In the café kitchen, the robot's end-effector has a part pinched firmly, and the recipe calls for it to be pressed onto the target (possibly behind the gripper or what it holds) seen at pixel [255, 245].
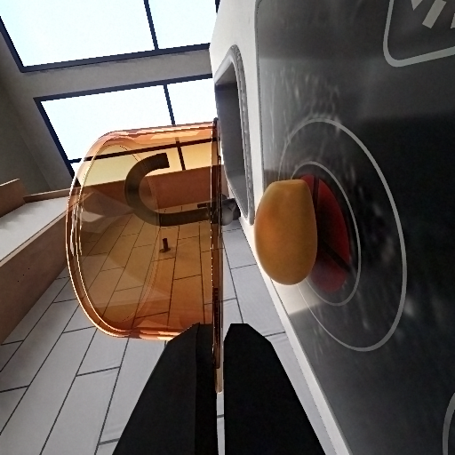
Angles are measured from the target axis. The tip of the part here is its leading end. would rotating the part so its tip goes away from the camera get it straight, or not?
yes
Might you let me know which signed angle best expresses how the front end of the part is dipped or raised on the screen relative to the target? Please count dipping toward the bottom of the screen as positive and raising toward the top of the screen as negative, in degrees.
+9°
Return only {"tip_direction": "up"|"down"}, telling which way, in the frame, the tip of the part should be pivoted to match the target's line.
{"tip_direction": "up"}
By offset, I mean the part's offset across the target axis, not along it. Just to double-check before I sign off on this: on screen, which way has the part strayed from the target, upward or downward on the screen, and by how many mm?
Upward, 8.4 mm
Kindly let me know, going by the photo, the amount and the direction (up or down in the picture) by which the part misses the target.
Up, 8.4 mm
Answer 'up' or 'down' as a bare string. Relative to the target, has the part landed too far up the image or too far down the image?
up
